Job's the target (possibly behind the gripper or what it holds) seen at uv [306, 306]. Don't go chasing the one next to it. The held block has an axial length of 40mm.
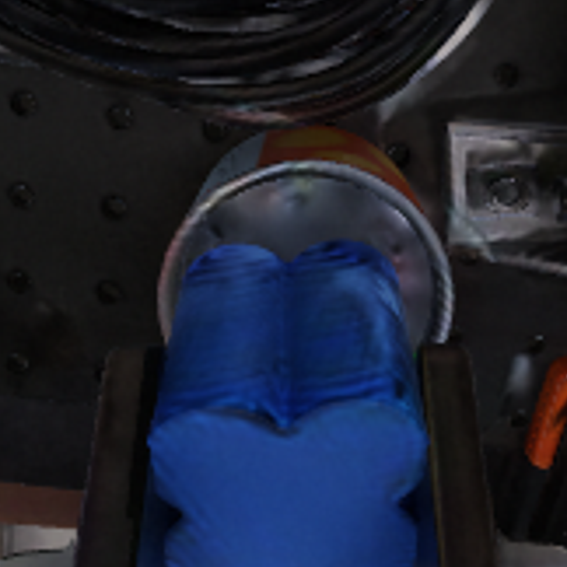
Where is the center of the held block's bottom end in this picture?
(293, 331)
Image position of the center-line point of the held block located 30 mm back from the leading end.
(291, 455)
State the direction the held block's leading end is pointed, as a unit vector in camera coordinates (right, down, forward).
[-0.04, -0.52, 0.85]
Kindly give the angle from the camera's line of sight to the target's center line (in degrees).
22°
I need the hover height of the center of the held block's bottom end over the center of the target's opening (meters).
0.0337 m
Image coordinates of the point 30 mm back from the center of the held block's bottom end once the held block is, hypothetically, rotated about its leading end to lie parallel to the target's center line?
(291, 418)
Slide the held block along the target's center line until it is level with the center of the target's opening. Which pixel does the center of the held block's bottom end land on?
(294, 268)
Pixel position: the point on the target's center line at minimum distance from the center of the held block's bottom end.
(308, 376)
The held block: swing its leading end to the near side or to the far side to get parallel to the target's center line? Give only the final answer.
Far side
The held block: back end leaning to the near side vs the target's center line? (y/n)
No
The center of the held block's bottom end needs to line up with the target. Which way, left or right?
Right
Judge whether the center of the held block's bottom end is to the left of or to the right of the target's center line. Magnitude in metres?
Left, 0.0026 m
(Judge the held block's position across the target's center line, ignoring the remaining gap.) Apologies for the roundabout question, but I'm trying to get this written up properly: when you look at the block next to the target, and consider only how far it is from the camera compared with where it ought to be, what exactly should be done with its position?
Move it farther from the camera
